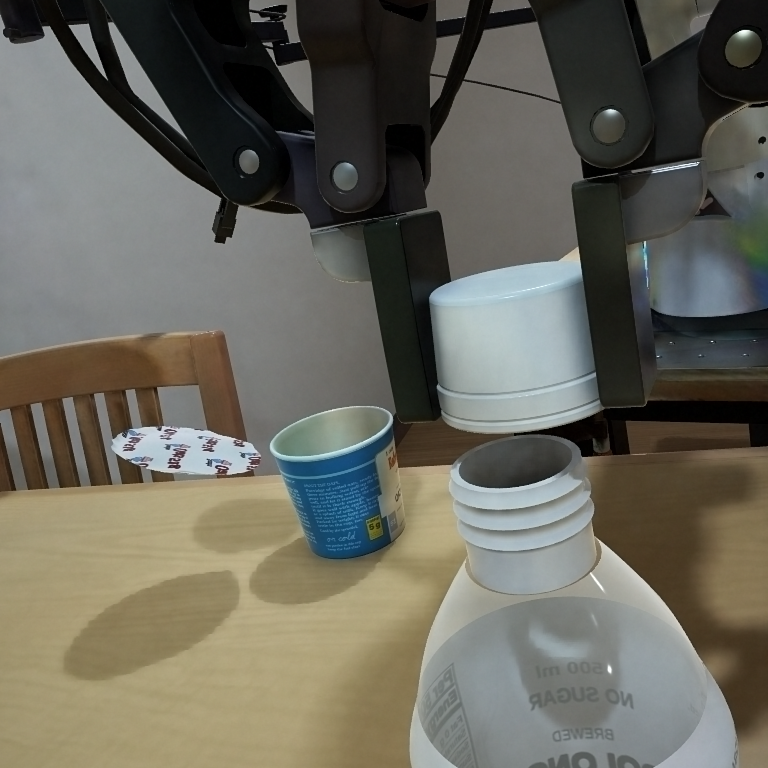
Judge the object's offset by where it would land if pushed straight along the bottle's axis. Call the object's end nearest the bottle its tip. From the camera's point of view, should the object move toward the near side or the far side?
Toward the far side.
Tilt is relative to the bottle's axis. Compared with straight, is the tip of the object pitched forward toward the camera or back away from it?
The tip is pitched forward toward the camera.
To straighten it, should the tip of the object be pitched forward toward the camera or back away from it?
The tip should be pitched back away from the camera.
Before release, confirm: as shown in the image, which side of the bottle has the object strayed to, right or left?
Right
